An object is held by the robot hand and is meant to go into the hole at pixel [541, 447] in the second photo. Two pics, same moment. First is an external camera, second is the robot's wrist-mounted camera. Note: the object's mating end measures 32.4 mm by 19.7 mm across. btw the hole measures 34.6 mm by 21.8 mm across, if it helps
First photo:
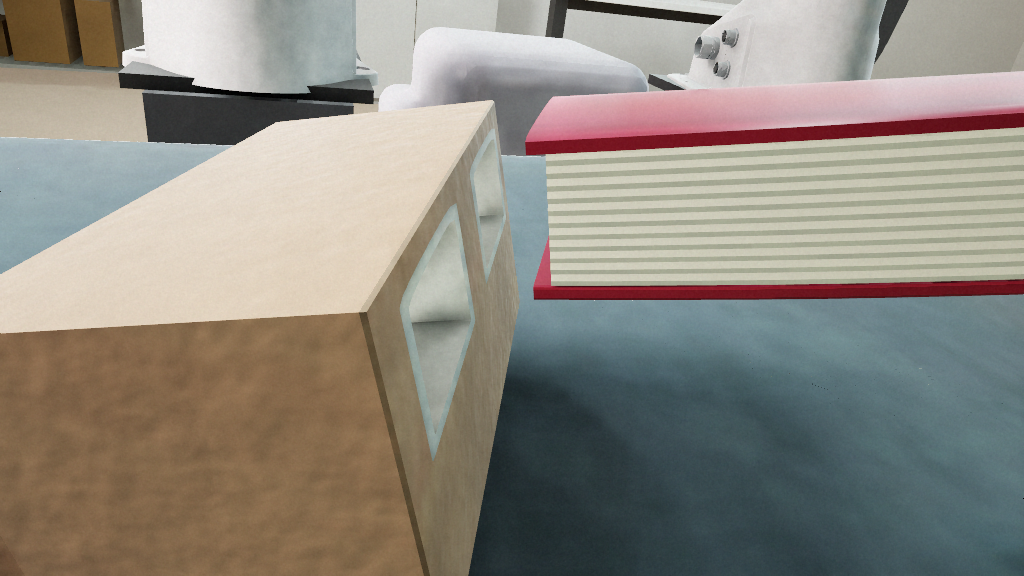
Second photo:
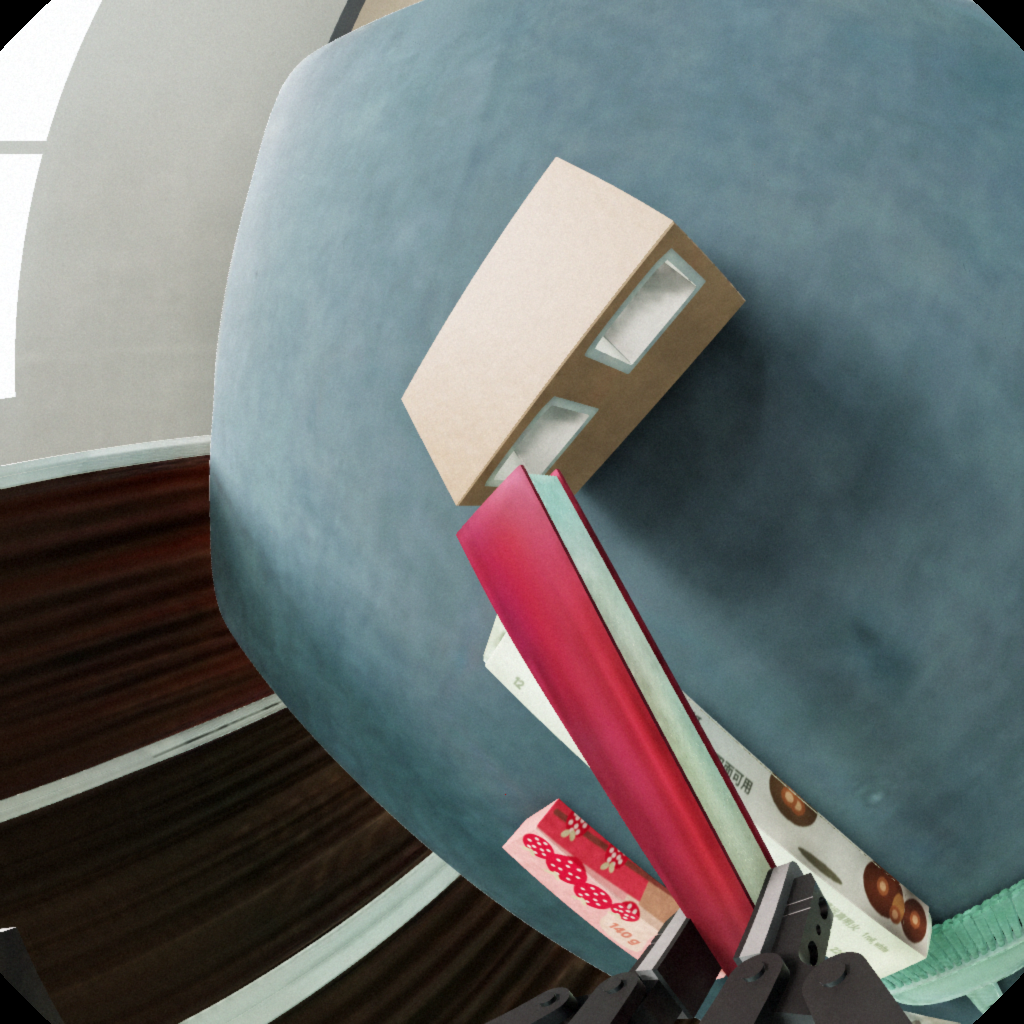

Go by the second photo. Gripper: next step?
Swing the object's tail end 3 degrees to the near side, pivoting on its leading end. Twist it 3 degrees counterclockwise, as seen from its tail end. Shift the object 19 mm right and 15 mm to the far side. Then push it straight in.

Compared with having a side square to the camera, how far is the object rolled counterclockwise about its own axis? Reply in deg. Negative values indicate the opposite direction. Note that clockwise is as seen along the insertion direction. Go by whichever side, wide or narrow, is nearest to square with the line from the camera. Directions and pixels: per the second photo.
+34

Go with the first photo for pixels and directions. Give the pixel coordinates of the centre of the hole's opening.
x=445, y=313

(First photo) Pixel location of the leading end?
x=543, y=184

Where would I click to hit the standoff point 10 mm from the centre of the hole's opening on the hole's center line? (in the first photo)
x=506, y=309

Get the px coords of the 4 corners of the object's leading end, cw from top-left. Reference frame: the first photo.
x=551, y=93, x=556, y=216, x=533, y=301, x=524, y=136

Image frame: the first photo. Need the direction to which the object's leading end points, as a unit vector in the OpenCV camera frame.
[-0.99, 0.00, 0.15]

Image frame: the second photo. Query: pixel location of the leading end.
x=506, y=501

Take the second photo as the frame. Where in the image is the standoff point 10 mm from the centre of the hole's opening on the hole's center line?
x=555, y=467

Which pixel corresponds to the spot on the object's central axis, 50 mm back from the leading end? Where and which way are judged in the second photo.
x=592, y=647

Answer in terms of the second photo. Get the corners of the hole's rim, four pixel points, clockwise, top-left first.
x=549, y=404, x=590, y=415, x=534, y=482, x=491, y=479

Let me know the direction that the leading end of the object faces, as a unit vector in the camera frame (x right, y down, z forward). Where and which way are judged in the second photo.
[-0.47, -0.79, 0.40]

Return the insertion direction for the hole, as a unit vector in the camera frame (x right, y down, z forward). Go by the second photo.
[-0.46, -0.76, 0.46]

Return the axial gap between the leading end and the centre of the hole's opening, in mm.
19 mm

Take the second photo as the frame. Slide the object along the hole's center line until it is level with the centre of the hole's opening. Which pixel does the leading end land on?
x=480, y=457

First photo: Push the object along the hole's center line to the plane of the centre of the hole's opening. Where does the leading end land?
x=407, y=195
